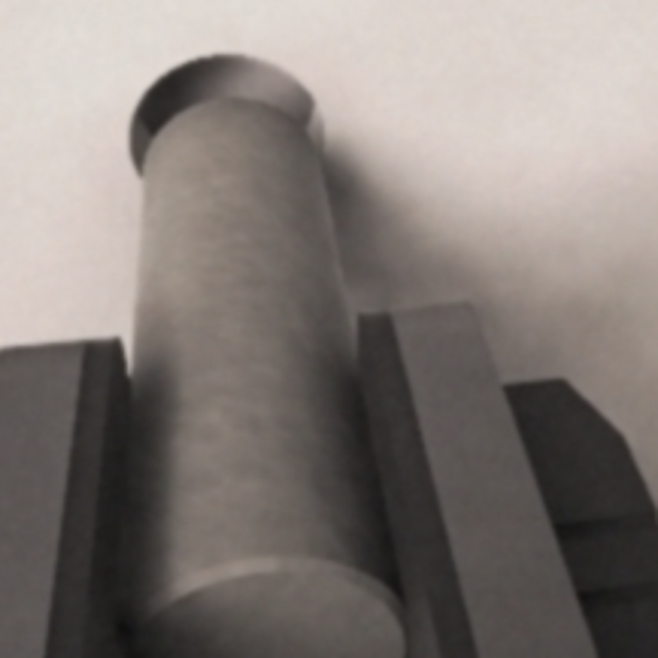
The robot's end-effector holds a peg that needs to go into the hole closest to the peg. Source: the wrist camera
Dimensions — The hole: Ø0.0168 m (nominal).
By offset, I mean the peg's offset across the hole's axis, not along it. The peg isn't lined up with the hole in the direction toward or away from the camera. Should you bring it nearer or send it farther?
Nearer
